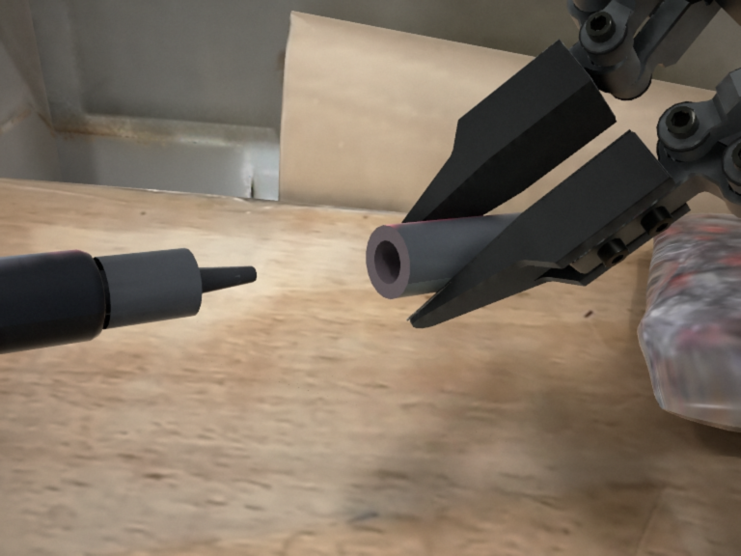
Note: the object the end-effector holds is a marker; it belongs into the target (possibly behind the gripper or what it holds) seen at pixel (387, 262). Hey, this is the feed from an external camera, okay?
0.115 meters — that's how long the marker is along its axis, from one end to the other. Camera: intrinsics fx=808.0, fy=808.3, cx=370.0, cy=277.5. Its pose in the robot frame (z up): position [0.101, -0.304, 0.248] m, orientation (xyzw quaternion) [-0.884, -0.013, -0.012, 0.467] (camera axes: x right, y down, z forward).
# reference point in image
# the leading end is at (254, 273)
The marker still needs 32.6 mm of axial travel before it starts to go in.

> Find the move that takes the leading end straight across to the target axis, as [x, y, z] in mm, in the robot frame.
[-2.4, 2.4, -3.1]
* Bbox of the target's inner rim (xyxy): [374, 240, 400, 284]
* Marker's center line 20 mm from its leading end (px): (144, 287)
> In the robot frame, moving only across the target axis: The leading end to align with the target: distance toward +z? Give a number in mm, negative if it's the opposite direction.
-3.1
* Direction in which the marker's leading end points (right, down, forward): [0.82, -0.12, 0.56]
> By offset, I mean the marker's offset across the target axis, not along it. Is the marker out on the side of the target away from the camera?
No
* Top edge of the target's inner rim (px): (384, 240)
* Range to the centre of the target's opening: 16.6 cm
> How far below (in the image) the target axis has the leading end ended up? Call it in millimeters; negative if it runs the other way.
-0.9
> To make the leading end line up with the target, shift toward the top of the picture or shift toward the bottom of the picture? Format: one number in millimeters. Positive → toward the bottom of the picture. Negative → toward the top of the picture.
0.9
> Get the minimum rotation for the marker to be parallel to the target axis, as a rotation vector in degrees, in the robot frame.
[0, 0, 0]
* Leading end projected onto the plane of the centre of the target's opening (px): (399, 256)
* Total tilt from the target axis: 1°
